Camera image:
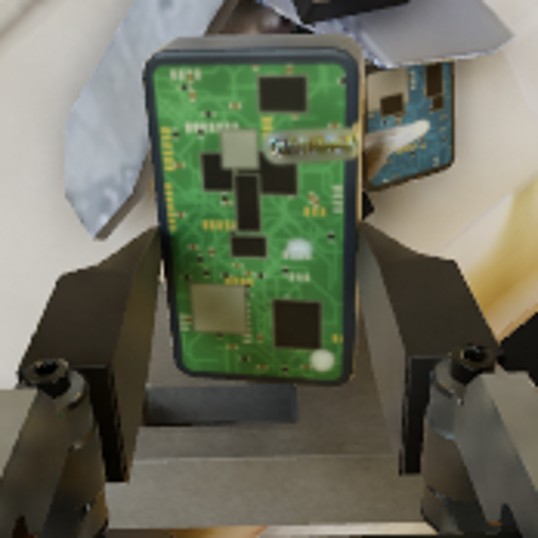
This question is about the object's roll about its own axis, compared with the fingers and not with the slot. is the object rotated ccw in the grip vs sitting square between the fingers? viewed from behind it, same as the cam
no
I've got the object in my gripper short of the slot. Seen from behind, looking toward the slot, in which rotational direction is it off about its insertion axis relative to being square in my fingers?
Clockwise
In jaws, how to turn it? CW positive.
-10.0°
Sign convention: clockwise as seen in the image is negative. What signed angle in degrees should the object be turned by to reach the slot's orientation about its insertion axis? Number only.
9.1
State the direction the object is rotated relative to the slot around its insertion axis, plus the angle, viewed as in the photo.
clockwise, 9.1°
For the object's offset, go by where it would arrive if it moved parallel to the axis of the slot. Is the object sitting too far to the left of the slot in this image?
No
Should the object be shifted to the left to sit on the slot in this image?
Yes
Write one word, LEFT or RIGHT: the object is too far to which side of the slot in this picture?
RIGHT
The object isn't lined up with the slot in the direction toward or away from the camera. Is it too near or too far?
Too near
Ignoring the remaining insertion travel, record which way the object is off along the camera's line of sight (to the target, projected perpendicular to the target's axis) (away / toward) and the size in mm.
Toward, 12.4 mm
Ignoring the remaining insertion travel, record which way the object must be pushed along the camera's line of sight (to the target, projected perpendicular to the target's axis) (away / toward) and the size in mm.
Away, 12.4 mm
